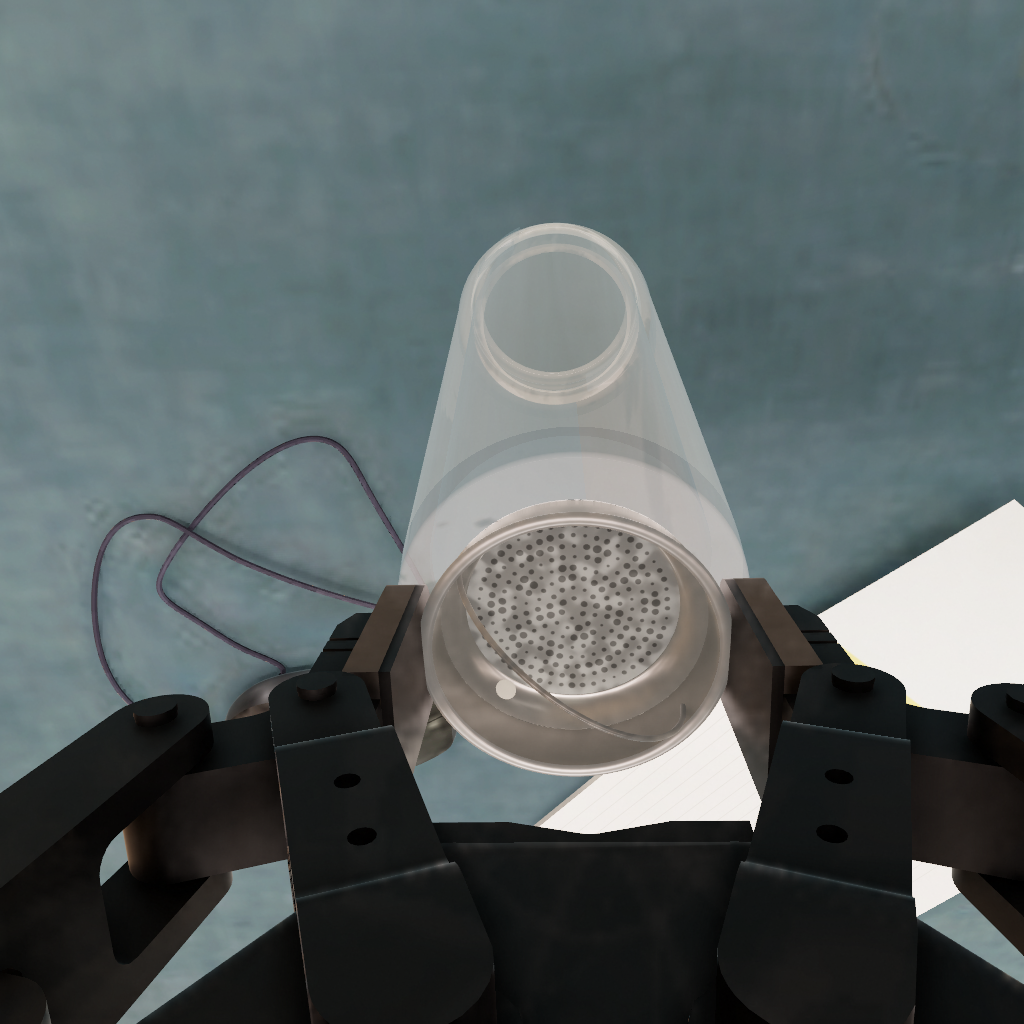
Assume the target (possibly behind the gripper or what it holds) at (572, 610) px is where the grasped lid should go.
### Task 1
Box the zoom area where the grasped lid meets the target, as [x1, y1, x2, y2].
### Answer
[260, 190, 880, 810]
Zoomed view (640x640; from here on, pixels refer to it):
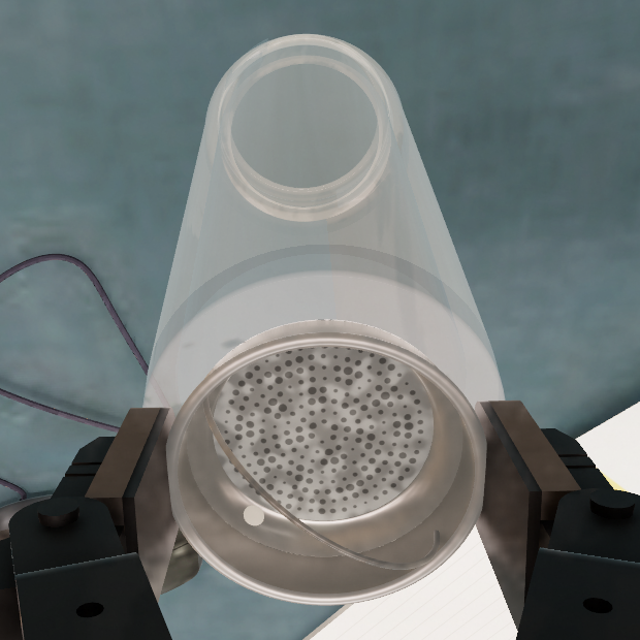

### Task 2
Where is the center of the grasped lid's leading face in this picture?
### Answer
(322, 430)

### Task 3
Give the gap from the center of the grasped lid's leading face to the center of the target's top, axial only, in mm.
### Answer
6.7 mm

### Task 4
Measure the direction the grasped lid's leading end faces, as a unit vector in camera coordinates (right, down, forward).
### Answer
[0.03, -0.44, 0.90]

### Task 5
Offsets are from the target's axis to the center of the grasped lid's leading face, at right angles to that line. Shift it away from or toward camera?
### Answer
Away

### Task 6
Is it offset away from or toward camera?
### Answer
Toward

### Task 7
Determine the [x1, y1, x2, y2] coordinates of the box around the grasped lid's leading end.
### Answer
[200, 319, 445, 528]

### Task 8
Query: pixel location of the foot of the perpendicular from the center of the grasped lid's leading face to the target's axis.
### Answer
(324, 456)

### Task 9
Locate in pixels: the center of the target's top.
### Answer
(322, 434)

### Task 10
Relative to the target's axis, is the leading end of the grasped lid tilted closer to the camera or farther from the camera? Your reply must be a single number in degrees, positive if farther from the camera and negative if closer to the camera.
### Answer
4

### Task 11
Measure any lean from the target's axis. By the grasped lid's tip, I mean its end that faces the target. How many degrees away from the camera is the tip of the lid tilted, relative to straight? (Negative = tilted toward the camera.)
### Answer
4°

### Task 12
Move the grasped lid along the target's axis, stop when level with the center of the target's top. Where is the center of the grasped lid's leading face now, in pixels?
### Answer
(321, 408)

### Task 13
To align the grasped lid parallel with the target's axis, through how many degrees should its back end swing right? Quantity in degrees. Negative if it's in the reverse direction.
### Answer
0

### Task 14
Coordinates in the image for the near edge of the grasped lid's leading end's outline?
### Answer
(315, 319)

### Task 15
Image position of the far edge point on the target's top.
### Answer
(331, 569)

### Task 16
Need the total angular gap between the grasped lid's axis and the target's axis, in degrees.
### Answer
4 degrees
